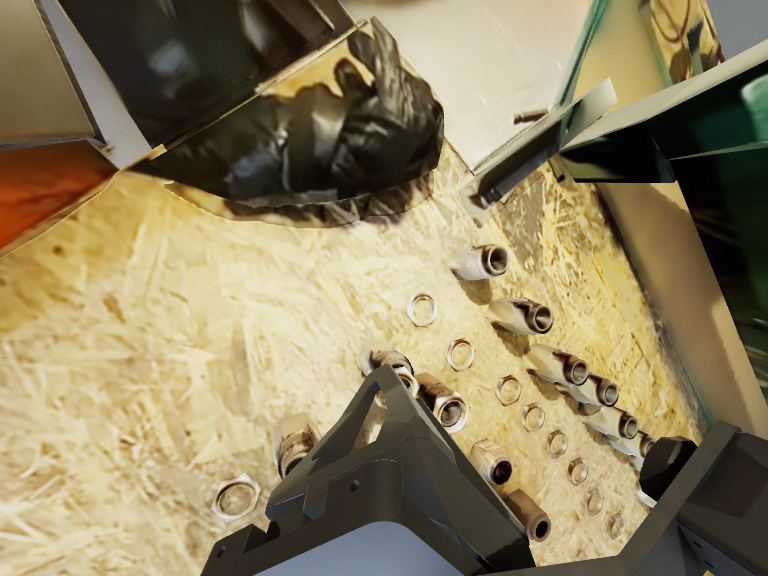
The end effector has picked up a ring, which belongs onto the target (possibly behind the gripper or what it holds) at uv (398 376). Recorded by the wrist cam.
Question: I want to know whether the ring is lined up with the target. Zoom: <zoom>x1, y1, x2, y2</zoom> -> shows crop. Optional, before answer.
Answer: <zoom>340, 340, 440, 440</zoom>
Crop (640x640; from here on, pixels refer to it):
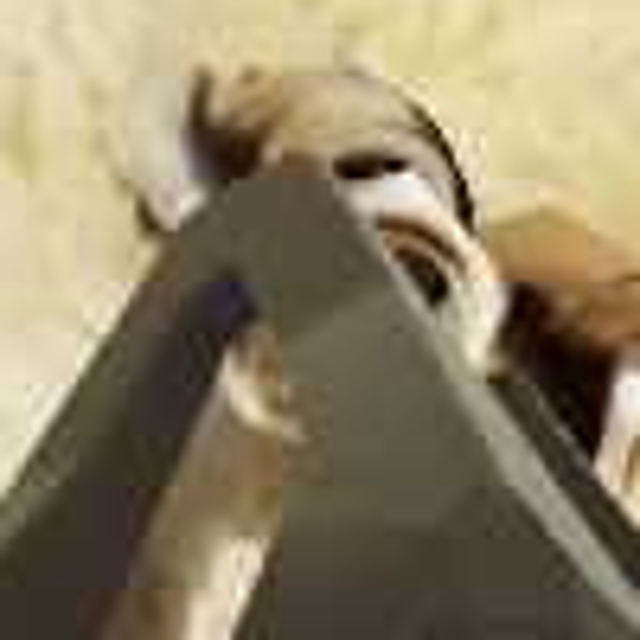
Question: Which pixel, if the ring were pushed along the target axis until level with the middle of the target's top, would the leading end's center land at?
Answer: [309, 274]
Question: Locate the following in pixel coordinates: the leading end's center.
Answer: [347, 308]
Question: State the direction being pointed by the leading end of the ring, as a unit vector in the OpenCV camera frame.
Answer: [-0.19, -0.25, 0.95]
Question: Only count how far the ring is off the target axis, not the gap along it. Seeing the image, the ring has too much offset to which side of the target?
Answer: The left
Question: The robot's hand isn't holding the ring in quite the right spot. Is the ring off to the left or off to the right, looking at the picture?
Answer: It's off to the left.
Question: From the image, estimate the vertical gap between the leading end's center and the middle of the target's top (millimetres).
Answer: 9.2 mm
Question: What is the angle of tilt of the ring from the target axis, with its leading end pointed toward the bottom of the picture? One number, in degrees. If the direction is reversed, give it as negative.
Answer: -13
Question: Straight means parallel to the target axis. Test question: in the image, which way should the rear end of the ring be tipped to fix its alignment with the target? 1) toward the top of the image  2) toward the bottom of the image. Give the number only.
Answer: 1
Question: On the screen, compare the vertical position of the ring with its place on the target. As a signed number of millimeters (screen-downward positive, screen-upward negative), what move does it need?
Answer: -3.3 mm
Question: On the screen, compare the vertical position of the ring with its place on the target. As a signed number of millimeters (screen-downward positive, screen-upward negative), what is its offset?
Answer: +3.3 mm
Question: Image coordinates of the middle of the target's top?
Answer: [375, 232]
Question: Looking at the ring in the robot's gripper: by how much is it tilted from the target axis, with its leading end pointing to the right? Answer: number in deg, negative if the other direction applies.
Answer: 10
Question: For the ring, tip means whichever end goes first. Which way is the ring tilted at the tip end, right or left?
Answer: Right
